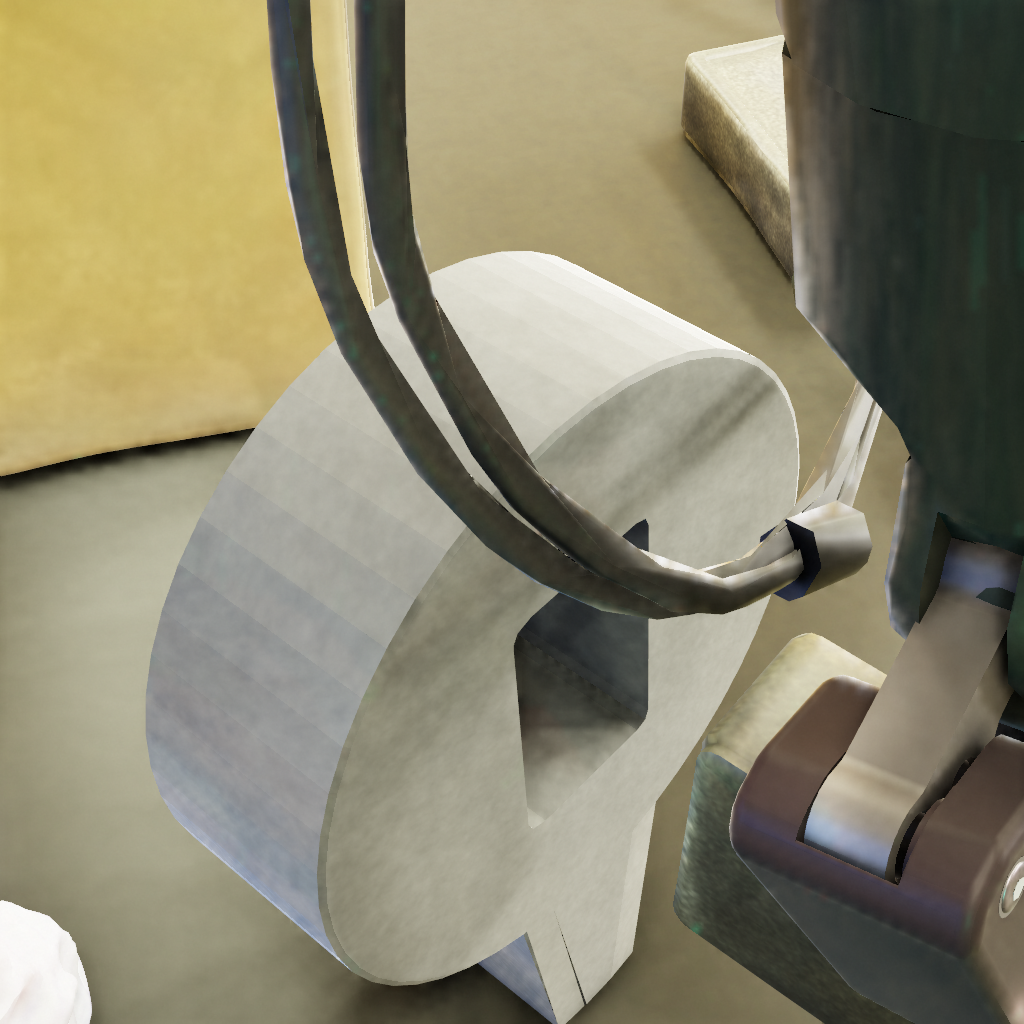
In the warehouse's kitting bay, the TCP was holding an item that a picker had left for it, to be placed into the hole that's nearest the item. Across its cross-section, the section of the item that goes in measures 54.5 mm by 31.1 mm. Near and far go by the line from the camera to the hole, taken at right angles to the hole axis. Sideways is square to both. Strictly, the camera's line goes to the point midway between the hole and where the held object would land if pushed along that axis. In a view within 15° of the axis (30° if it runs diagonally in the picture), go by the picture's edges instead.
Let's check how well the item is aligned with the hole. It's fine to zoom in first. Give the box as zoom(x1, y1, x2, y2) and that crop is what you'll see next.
zoom(320, 400, 880, 960)
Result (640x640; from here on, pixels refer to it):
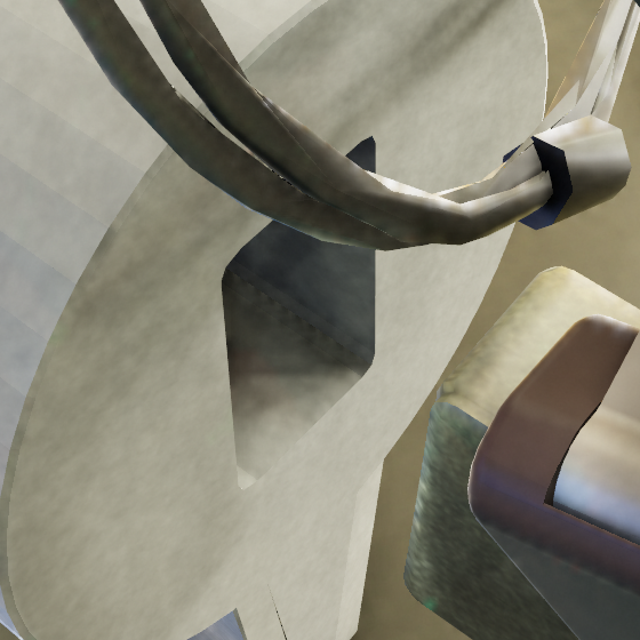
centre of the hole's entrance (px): (304, 320)
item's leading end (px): (464, 427)
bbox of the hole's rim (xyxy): [219, 128, 375, 497]
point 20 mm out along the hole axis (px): (408, 389)
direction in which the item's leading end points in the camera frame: [-0.78, -0.45, 0.43]
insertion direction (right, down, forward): [-0.74, -0.46, 0.50]
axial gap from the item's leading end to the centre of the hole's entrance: 29.0 mm
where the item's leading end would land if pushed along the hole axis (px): (312, 326)
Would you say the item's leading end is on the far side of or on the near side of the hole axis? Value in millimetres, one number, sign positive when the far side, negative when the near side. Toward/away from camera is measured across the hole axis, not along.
+3.4
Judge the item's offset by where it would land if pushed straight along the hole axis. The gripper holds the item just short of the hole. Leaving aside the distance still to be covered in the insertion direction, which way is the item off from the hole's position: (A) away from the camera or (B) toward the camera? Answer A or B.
A
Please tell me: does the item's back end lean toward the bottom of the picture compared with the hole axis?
no
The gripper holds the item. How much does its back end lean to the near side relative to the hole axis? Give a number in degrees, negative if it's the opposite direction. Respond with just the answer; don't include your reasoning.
-4
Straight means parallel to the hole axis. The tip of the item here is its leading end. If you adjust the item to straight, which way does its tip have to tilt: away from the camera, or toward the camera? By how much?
Away from the camera, 4 degrees
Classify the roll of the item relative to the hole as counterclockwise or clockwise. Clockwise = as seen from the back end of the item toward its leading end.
clockwise
